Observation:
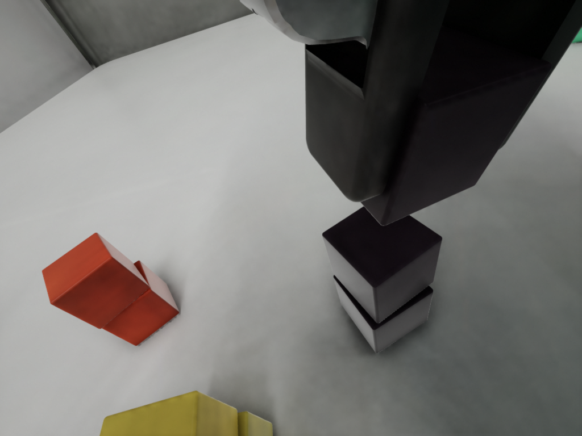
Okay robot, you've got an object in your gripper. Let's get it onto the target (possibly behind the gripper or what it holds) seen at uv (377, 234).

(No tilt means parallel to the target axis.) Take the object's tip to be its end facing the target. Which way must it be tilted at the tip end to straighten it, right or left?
right
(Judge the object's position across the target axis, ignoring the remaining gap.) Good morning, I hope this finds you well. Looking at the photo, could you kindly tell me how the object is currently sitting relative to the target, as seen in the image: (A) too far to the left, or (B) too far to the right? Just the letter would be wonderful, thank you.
B
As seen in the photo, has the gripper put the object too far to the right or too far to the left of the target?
It has put it too far to the right.
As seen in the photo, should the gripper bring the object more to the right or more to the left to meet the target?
It should bring it more to the left.
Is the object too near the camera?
Yes
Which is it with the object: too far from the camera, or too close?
Too close to the camera, 0.9 mm.
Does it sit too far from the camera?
No.
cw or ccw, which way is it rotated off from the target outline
cw
